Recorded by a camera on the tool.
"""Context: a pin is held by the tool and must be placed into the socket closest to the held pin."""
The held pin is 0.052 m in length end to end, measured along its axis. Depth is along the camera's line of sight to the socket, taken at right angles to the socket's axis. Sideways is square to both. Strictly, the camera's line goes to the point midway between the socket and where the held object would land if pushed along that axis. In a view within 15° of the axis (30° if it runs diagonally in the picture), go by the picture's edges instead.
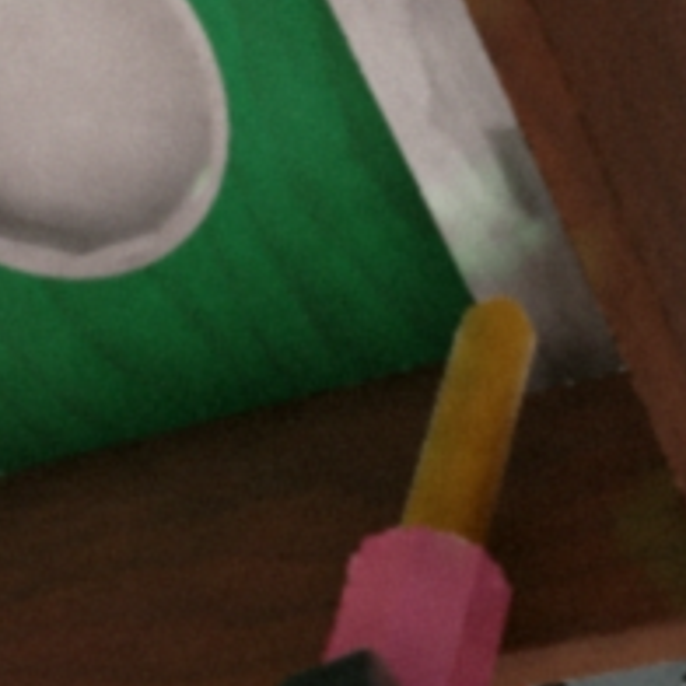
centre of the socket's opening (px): (555, 162)
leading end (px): (503, 309)
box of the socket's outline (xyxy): [488, 101, 621, 220]
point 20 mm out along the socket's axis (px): (500, 293)
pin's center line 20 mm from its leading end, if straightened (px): (444, 454)
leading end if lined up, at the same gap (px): (535, 210)
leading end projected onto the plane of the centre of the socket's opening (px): (524, 260)
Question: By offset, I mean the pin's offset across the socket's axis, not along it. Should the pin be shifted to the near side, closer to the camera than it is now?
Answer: Yes
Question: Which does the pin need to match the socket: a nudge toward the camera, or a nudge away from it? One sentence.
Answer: It needs a nudge toward the camera.
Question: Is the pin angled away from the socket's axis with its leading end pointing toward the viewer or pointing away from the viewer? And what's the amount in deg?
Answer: 7 deg toward
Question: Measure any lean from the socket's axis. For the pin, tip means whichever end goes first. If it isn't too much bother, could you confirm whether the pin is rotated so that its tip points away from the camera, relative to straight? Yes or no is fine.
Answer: No
